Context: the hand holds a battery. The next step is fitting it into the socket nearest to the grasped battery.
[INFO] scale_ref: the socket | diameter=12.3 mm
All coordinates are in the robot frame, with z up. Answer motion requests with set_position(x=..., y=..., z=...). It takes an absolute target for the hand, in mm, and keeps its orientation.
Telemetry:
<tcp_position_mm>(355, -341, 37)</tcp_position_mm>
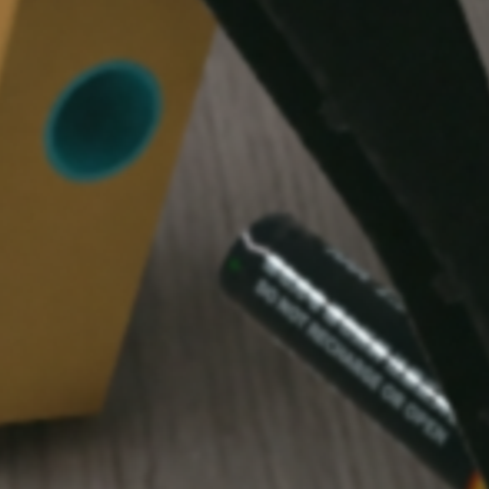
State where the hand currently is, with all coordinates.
(355, -341, 37)
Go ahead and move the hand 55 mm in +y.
set_position(x=355, y=-286, z=37)
